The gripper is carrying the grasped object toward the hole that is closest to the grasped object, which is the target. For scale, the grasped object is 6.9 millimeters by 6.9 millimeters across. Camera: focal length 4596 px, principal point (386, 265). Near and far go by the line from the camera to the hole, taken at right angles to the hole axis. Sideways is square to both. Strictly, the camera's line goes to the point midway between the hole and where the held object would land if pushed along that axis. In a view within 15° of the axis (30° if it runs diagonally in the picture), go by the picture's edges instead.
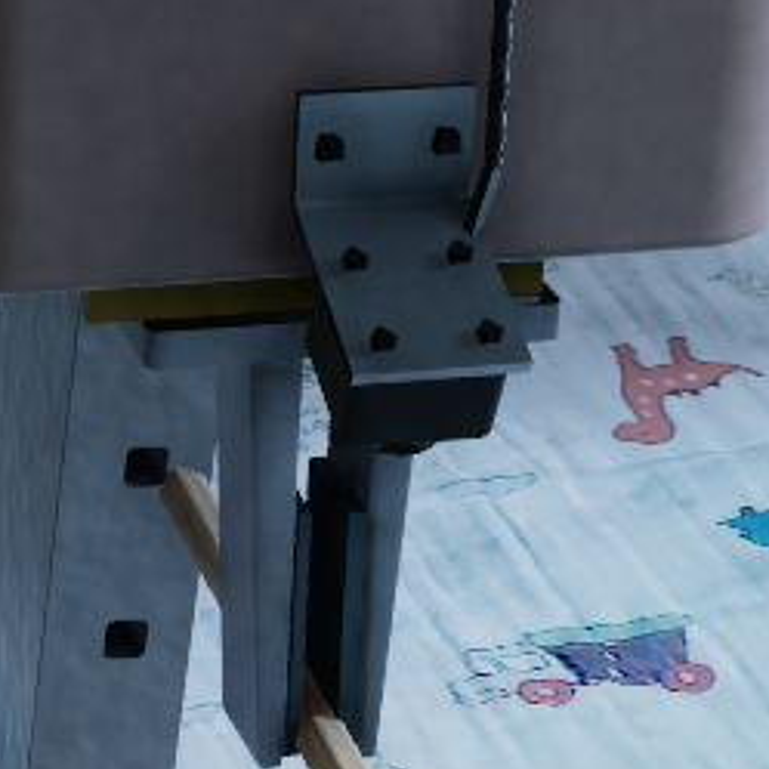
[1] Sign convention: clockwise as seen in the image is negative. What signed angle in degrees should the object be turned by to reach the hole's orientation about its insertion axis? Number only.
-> 15
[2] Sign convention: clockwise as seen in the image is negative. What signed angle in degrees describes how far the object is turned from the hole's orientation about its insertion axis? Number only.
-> -15
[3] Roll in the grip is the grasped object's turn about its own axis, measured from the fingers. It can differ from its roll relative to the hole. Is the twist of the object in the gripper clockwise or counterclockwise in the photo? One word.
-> clockwise
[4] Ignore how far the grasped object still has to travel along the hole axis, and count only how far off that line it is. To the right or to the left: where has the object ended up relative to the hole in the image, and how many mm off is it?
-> To the right, 3.5 mm
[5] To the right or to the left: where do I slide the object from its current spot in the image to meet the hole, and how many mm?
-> To the left, 3.5 mm
